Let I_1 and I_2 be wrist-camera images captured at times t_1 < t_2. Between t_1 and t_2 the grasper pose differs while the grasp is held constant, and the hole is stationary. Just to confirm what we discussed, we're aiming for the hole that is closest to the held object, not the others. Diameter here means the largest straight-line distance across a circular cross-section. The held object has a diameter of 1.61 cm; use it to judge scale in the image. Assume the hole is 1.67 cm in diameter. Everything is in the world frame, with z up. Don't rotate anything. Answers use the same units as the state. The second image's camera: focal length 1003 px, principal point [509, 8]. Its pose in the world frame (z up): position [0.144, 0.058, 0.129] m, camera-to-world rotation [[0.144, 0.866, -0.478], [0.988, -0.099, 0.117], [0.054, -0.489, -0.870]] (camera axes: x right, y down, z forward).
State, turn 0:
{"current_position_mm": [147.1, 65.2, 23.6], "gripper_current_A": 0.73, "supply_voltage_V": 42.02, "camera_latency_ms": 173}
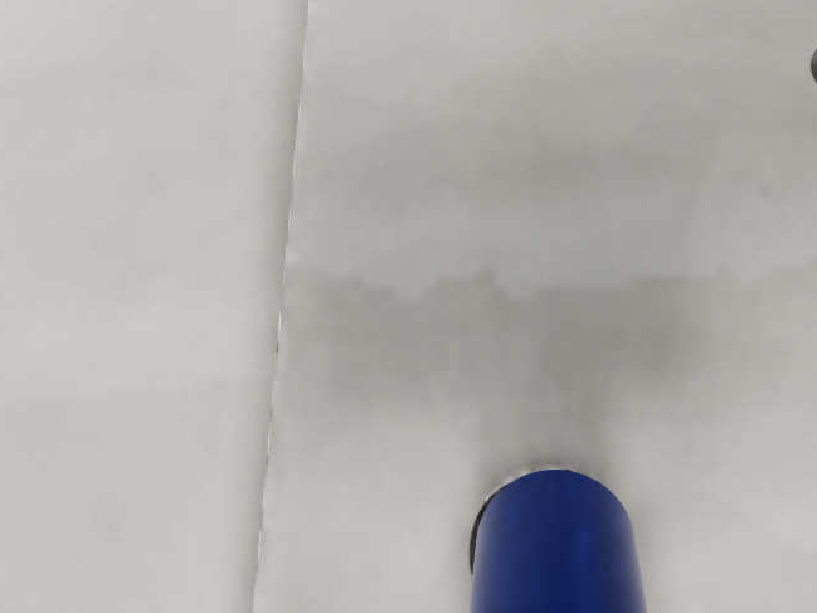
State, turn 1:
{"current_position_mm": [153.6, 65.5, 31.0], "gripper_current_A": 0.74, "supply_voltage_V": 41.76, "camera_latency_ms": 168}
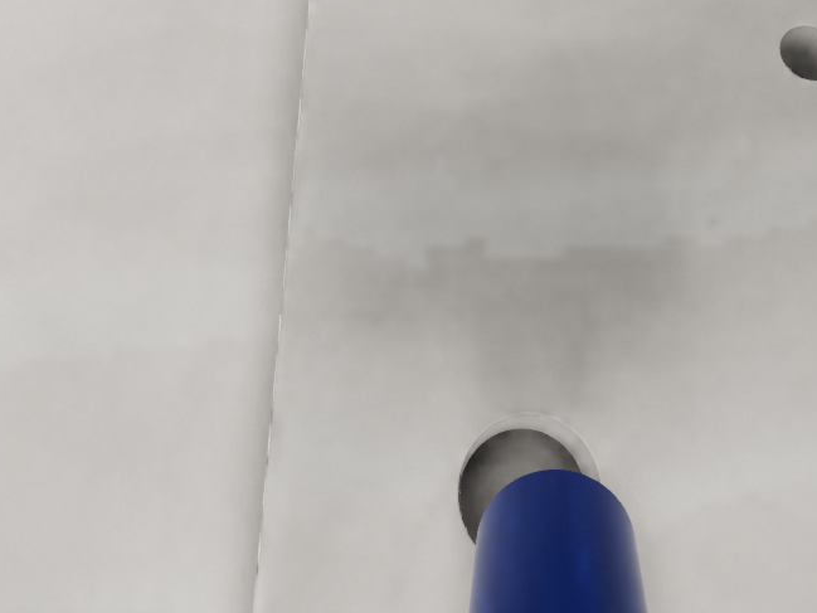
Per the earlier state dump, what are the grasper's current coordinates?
[153.6, 65.5, 31.0]
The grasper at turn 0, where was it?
[147.1, 65.2, 23.6]
